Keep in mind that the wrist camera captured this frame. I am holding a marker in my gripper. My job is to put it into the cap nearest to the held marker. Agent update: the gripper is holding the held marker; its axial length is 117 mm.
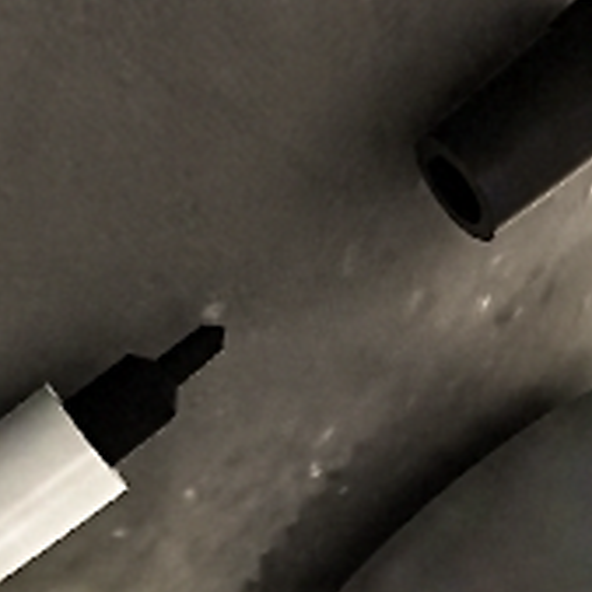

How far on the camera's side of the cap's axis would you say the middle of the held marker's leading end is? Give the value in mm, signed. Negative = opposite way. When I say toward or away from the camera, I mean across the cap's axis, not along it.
2

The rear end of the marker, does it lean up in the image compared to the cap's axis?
No

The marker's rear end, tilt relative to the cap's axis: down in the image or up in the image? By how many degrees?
Down, 4.7°

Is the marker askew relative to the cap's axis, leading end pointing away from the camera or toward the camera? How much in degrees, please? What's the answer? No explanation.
Away, 0.7°

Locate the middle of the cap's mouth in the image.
(454, 189)

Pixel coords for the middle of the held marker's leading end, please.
(225, 326)

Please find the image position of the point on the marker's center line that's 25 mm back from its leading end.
(60, 456)

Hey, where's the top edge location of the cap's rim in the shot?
(429, 155)

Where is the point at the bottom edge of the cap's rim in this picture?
(478, 223)

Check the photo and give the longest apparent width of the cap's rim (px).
83 px

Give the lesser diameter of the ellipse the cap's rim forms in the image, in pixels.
29 px

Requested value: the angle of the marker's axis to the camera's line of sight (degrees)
83.2°

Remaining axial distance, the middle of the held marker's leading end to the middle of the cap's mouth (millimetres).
34 mm

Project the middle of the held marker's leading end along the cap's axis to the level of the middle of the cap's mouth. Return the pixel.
(444, 166)

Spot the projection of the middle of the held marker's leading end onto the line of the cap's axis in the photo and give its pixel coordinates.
(238, 348)
